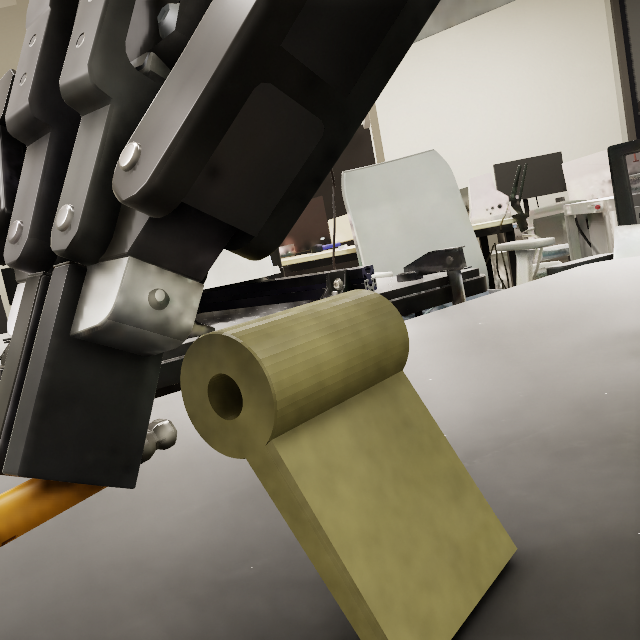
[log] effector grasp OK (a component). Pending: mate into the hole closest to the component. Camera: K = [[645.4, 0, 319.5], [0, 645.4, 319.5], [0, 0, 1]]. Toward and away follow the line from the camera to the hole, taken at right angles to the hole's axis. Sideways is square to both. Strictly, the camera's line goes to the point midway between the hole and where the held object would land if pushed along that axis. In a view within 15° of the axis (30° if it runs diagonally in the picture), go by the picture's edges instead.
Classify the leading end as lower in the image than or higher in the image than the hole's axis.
Lower
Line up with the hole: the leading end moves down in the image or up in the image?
Up
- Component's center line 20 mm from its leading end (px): [82, 476]
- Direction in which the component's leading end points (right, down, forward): [0.63, -0.30, 0.72]
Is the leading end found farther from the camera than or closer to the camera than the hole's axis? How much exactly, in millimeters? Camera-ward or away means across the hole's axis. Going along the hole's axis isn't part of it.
0.9 mm farther
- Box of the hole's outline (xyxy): [207, 373, 242, 420]
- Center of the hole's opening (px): [224, 396]
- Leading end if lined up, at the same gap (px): [169, 419]
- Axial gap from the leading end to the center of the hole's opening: 15.9 mm
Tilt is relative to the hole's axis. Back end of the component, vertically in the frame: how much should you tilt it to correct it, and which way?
4°, up
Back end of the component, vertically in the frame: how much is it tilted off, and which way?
4°, down
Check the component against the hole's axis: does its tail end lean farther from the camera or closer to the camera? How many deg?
6° farther
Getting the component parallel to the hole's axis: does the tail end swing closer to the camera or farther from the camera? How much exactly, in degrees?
6° closer
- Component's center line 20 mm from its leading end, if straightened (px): [84, 466]
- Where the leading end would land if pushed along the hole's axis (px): [225, 405]
